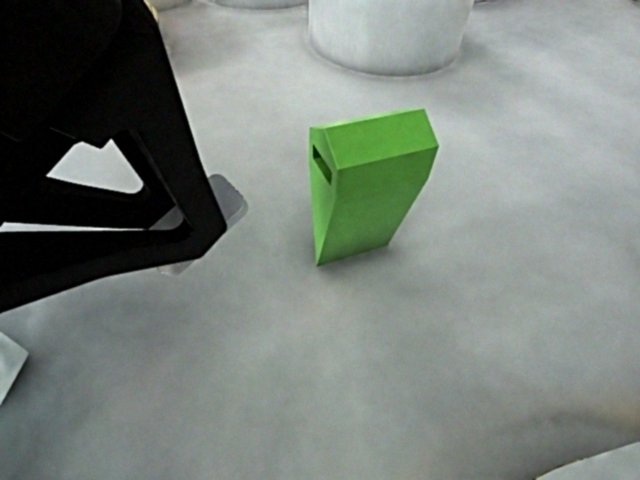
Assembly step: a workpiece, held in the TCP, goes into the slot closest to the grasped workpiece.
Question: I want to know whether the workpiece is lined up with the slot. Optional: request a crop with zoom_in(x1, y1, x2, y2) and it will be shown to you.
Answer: zoom_in(200, 30, 410, 240)
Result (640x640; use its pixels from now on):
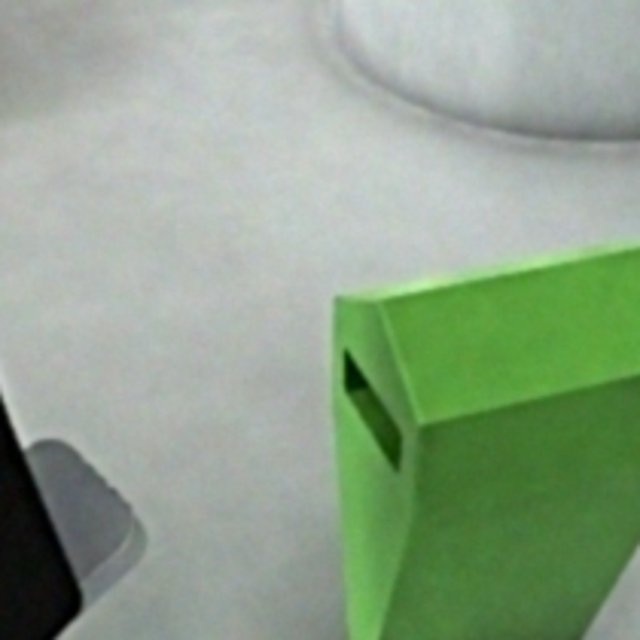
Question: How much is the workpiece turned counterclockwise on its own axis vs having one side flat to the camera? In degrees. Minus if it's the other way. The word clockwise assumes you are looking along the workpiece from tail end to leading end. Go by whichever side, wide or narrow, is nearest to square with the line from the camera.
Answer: 31
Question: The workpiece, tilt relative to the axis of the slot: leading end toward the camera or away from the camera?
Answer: toward
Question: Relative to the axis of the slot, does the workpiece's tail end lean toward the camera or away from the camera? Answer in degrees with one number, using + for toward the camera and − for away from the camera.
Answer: -3
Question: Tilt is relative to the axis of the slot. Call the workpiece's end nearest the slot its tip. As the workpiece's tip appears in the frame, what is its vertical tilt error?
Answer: Tip tilted up
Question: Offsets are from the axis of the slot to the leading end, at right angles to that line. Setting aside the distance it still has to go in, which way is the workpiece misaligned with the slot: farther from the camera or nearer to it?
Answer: Nearer
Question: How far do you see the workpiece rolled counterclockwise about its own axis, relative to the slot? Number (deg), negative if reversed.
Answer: -16
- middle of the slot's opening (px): (371, 410)
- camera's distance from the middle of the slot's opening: 14.1 cm
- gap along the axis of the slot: 0.0330 m
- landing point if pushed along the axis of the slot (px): (378, 420)
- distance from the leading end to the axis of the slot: 0.0023 m
